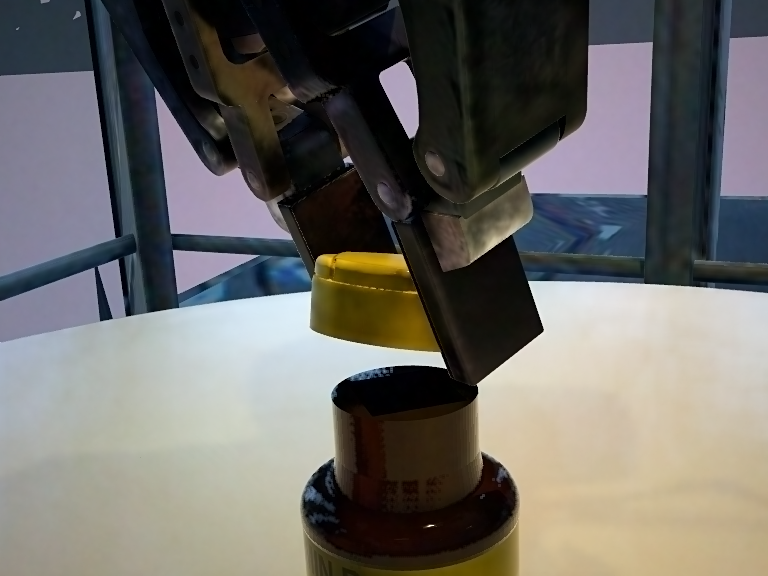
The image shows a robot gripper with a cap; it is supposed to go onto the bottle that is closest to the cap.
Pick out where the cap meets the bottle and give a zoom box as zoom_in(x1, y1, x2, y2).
zoom_in(260, 180, 560, 480)
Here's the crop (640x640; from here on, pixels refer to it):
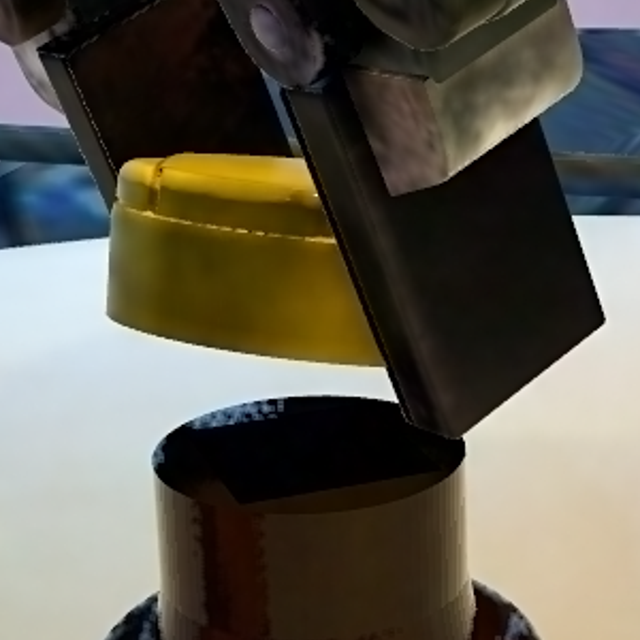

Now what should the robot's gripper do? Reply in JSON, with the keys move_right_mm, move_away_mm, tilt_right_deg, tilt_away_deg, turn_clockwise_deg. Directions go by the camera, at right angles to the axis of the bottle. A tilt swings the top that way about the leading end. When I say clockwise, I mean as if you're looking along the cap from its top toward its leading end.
{"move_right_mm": 0.6, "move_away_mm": -3.4, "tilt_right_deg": -9, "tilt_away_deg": -10, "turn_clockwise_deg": 0}
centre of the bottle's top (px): (308, 450)
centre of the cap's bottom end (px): (296, 331)
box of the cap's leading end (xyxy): [105, 300, 487, 368]
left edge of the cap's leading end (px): (106, 310)
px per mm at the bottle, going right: 9.7
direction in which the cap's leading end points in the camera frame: [-0.11, 0.99, 0.08]
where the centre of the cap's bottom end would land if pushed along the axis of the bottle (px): (301, 438)
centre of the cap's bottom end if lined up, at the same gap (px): (303, 341)
